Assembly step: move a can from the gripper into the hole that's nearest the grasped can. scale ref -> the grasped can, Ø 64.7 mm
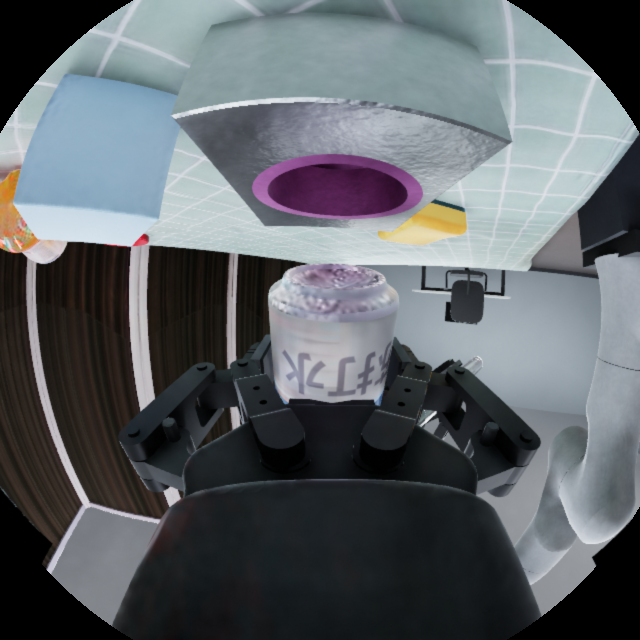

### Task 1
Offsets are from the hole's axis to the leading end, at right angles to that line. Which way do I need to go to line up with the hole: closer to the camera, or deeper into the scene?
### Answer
Closer to the camera.
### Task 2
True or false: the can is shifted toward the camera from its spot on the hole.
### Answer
False
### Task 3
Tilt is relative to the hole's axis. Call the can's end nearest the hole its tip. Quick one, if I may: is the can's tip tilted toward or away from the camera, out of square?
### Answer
Toward
